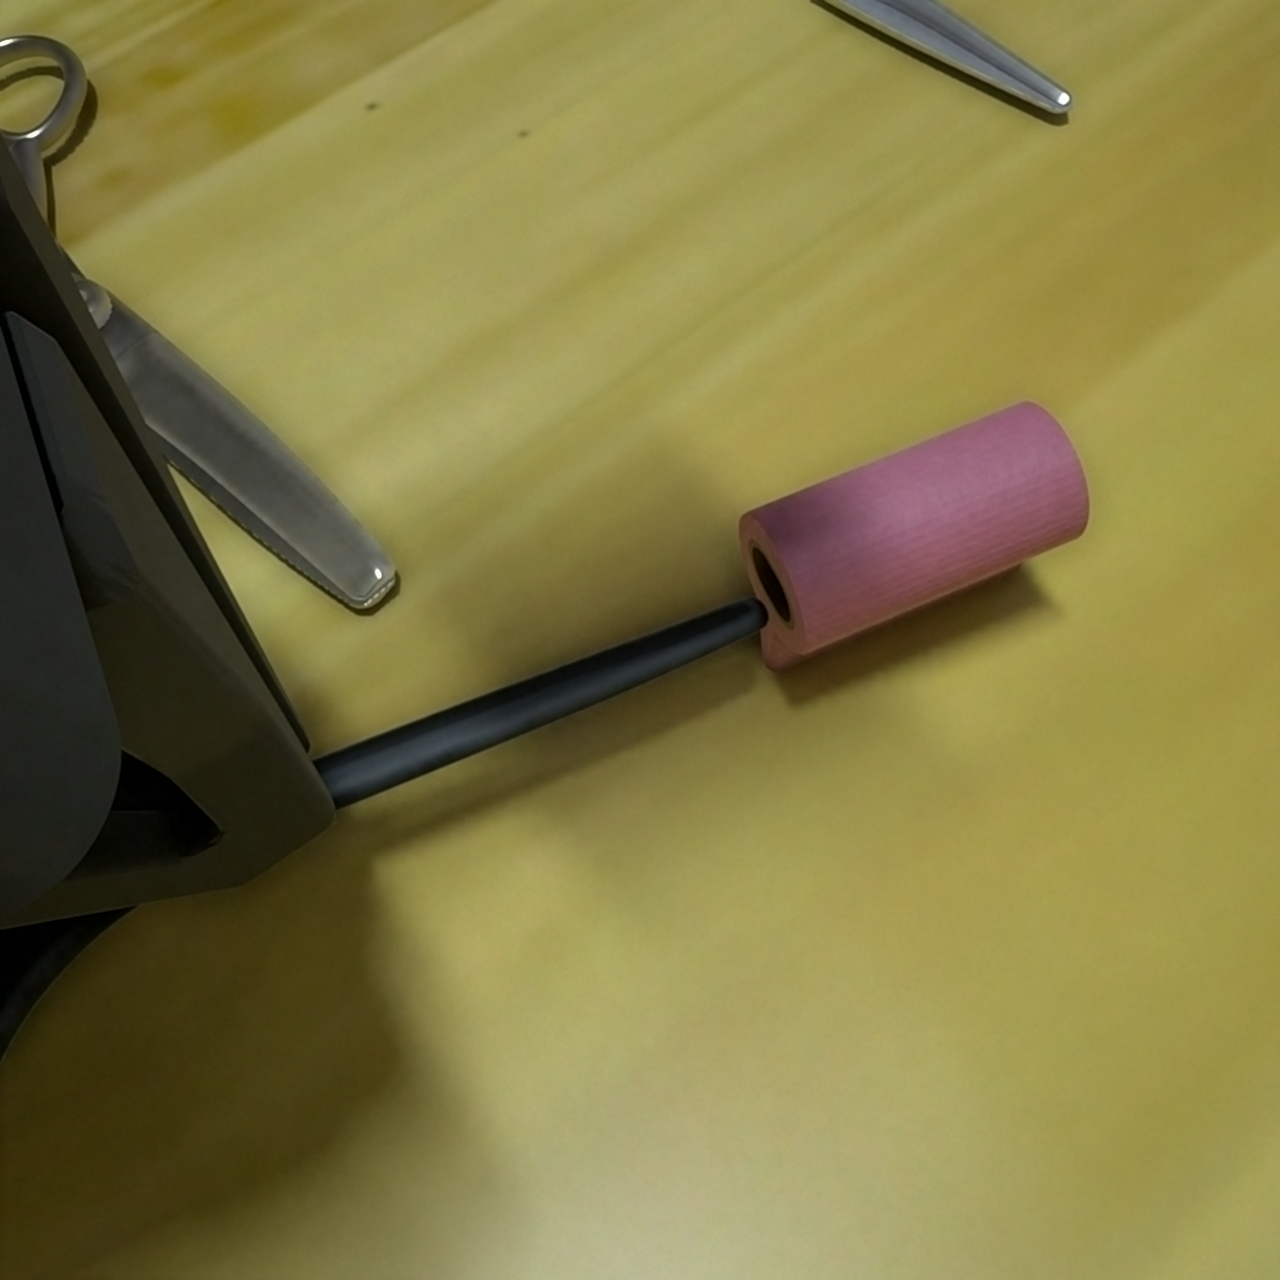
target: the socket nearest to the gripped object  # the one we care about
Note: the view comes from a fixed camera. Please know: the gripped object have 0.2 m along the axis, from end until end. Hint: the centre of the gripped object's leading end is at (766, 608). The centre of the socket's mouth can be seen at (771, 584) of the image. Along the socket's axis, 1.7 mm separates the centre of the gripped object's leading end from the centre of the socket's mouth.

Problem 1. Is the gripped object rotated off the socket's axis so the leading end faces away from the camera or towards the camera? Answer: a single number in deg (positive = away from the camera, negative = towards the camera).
0
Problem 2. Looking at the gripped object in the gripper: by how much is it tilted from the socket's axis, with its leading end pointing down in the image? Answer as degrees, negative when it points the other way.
1
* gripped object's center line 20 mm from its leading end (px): (608, 670)
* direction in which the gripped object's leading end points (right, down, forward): [0.92, -0.36, 0.16]
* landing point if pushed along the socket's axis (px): (779, 603)
